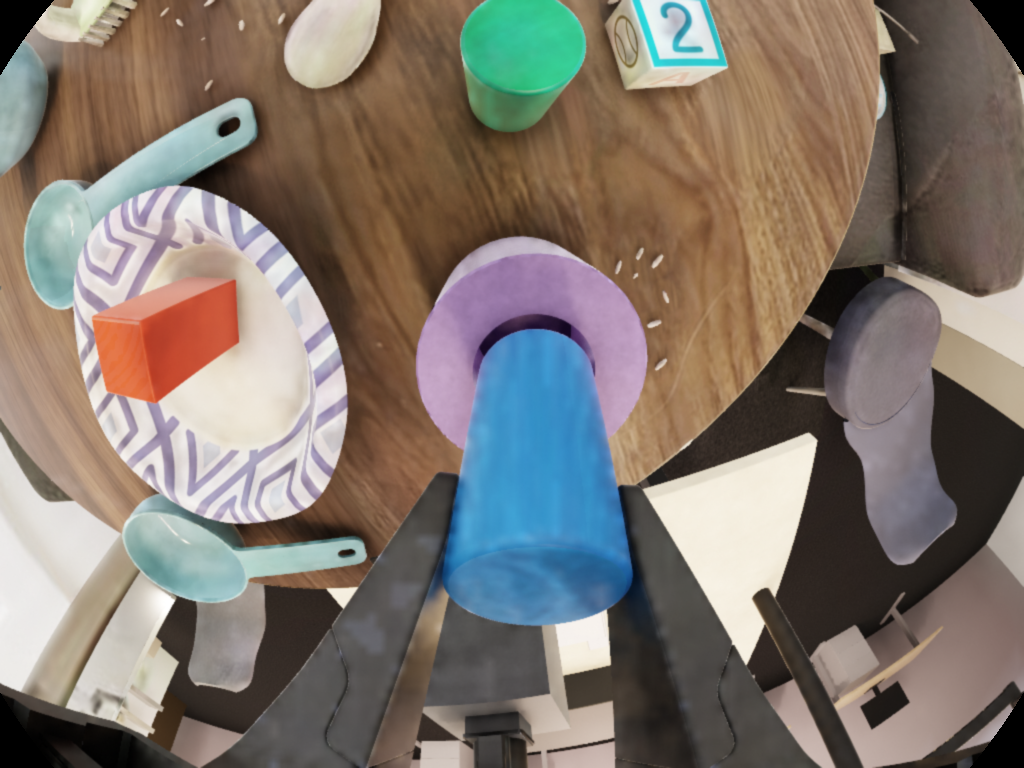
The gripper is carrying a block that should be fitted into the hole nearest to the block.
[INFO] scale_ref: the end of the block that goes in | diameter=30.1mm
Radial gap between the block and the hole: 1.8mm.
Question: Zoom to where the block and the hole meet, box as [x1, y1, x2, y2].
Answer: [370, 130, 850, 610]
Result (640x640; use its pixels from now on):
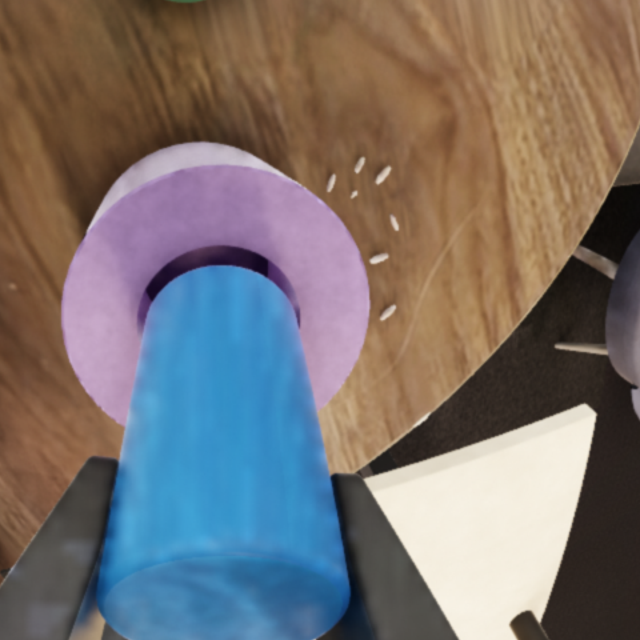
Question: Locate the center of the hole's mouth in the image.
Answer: (219, 324)
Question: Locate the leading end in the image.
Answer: (221, 330)
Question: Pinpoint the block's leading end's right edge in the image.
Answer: (296, 316)
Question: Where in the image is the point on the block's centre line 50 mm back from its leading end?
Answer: (226, 549)
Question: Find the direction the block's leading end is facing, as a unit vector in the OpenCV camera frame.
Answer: [0.03, -0.57, 0.82]
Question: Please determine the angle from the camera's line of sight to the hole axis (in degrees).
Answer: 24°
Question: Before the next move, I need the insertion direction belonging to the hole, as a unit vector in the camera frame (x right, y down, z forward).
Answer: [-0.05, -0.42, 0.91]
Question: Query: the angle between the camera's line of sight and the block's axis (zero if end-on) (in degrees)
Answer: 34°
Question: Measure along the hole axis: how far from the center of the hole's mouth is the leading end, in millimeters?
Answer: 4 mm
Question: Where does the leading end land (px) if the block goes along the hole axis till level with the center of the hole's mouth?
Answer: (219, 322)
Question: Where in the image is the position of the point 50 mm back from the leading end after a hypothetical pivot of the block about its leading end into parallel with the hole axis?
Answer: (265, 504)
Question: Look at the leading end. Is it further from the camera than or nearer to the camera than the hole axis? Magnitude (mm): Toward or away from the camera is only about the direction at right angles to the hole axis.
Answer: Nearer, 1 mm
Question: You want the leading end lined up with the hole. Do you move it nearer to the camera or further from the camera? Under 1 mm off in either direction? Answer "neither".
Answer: neither
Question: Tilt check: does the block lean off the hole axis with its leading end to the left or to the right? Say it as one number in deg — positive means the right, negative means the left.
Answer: 7
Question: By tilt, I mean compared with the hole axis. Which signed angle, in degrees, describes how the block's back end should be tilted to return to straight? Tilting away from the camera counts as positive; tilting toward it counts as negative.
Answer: -8°
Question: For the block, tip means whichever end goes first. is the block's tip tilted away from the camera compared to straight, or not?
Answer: no
